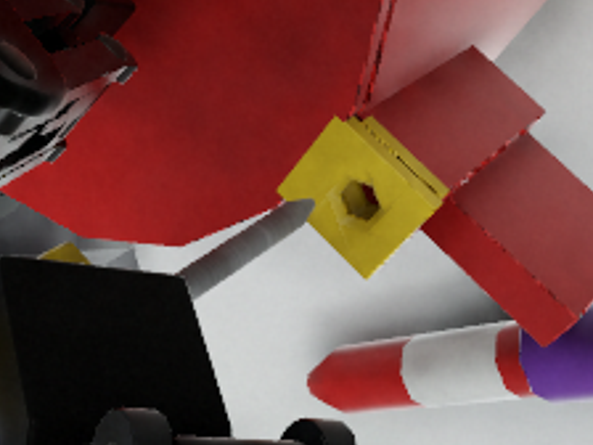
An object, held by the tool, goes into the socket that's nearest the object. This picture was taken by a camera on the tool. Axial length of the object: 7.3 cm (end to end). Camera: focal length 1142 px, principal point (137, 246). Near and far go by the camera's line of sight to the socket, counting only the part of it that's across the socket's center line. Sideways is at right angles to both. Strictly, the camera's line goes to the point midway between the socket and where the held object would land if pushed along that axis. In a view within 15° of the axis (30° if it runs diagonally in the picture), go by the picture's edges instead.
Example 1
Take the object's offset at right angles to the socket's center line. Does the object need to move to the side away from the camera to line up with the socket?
Yes

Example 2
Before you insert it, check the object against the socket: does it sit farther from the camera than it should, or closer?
Closer

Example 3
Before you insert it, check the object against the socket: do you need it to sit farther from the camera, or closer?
Farther

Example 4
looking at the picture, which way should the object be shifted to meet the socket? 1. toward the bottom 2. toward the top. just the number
1

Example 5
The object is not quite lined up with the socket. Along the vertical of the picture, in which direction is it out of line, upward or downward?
Upward
